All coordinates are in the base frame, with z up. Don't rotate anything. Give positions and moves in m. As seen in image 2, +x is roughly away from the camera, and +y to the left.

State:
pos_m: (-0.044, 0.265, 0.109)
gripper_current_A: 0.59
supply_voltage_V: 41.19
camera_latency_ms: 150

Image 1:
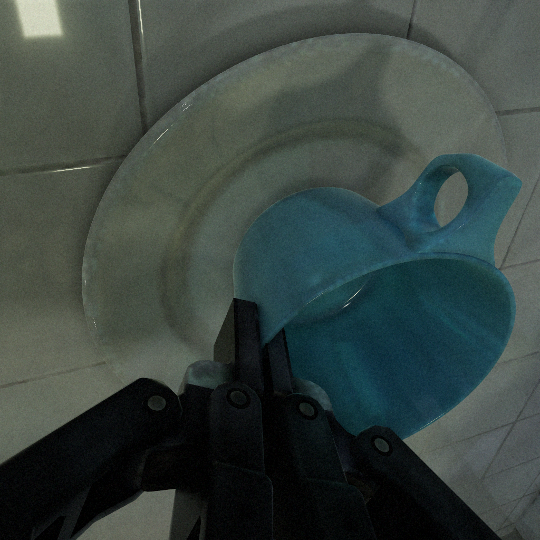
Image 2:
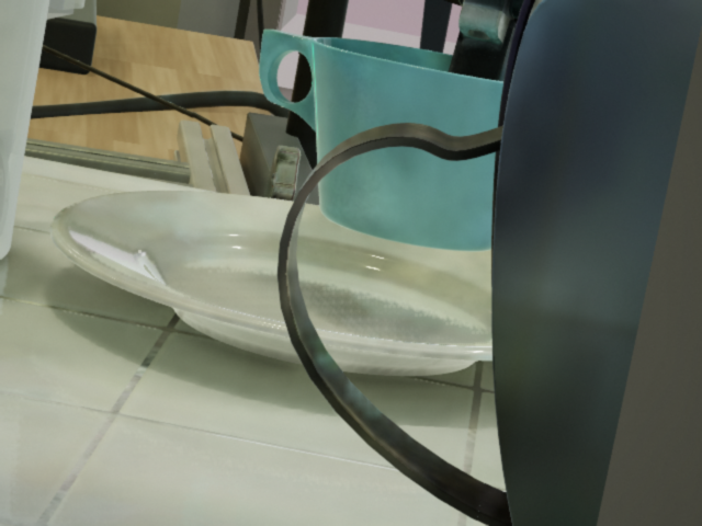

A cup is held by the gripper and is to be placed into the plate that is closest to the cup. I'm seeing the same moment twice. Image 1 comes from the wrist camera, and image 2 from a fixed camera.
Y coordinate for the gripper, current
0.265 m
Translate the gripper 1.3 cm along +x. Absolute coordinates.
(-0.031, 0.265, 0.109)
